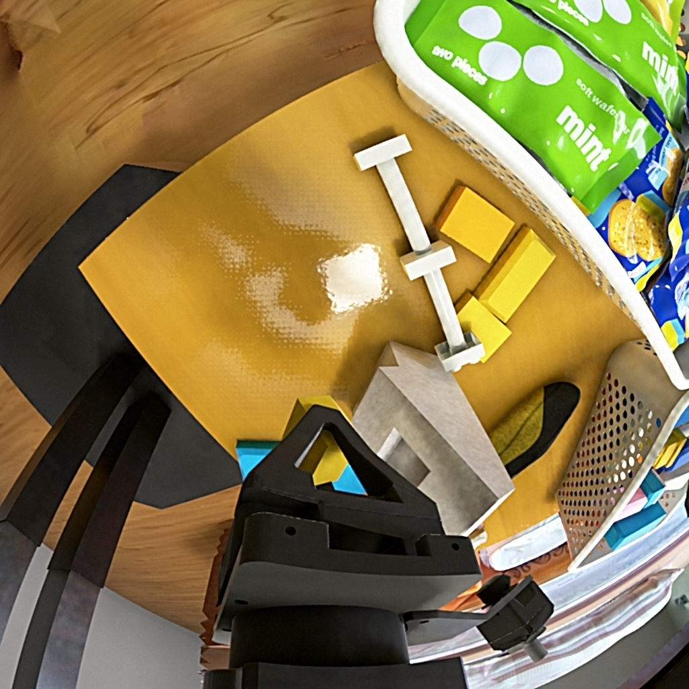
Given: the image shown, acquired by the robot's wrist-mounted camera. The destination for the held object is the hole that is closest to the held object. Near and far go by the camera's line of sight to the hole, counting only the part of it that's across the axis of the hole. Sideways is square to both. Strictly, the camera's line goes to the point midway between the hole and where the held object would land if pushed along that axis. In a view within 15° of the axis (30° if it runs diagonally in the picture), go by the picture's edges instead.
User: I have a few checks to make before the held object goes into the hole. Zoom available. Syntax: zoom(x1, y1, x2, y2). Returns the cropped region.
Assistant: zoom(230, 320, 510, 600)
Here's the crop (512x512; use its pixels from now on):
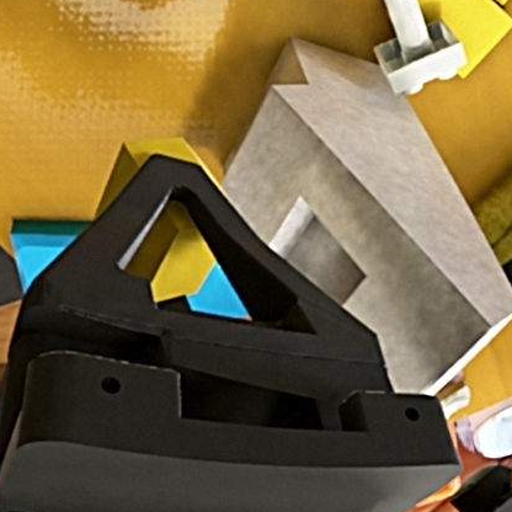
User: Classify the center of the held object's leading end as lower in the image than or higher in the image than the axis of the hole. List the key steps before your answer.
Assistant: Leading end at (202, 214), hole at (306, 270)
Gap along the axis ≈ 34.2 mm
Pushed straight in, it lands at (285, 199)
Its miss has a component of 74.2 px up in the image
Scale that way ≈ 3.06 px/mm
Offset = 74.2 / 3.06 = 24.2 mm
Answer: higher
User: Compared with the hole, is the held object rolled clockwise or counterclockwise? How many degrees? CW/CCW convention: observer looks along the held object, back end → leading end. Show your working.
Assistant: Across its leading end, its midline runs from (180, 181) to (225, 248)
Matched to the hole, that would run from (179, 182) to (226, 248)
So it's rolled about 1° clockwise
Answer: clockwise, 1°
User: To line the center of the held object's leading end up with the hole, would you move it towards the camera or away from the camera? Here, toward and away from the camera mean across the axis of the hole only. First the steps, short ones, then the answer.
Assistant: Leading end at (202, 214), hole at (306, 270)
Gap along the axis ≈ 34.2 mm
Pushed straight in, it lands at (285, 199)
Its miss has a component of 4.2 px away from the camera
Scale that way ≈ 2.16 px/mm
Offset = 4.2 / 2.16 = 1.9 mm
Answer: towards
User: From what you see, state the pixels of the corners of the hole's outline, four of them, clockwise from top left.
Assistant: (300, 195), (366, 275), (312, 342), (255, 265)
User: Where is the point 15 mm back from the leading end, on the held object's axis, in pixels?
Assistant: (159, 221)
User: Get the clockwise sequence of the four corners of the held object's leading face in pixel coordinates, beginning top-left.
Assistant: (196, 148), (245, 216), (208, 278), (165, 212)
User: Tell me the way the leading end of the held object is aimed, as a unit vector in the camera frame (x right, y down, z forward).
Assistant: [0.79, 0.02, 0.61]
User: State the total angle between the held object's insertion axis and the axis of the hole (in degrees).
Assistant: 0°
